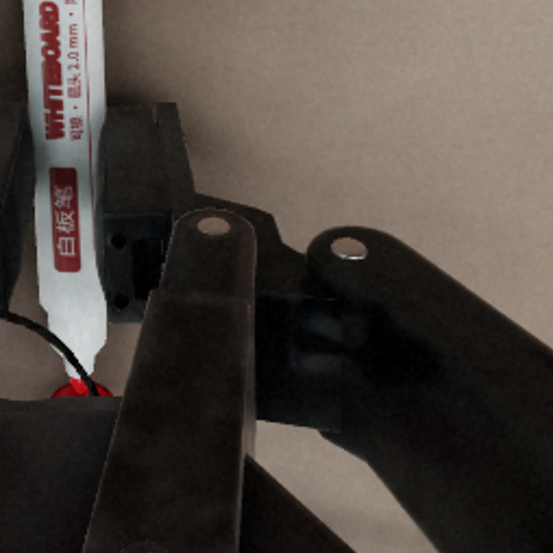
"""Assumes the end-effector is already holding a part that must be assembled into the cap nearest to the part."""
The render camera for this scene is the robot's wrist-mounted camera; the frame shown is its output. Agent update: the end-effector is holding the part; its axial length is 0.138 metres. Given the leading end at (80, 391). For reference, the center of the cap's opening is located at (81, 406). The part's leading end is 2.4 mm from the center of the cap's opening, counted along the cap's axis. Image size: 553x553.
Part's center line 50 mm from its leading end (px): (71, 191)
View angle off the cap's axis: 49.3°
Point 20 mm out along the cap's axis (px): (77, 327)
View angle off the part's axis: 49.2°
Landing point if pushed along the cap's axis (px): (81, 400)
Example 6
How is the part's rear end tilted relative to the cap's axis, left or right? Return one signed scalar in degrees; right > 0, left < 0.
0.1
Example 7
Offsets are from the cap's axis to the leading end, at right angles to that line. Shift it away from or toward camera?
Toward
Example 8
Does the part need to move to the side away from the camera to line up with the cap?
No
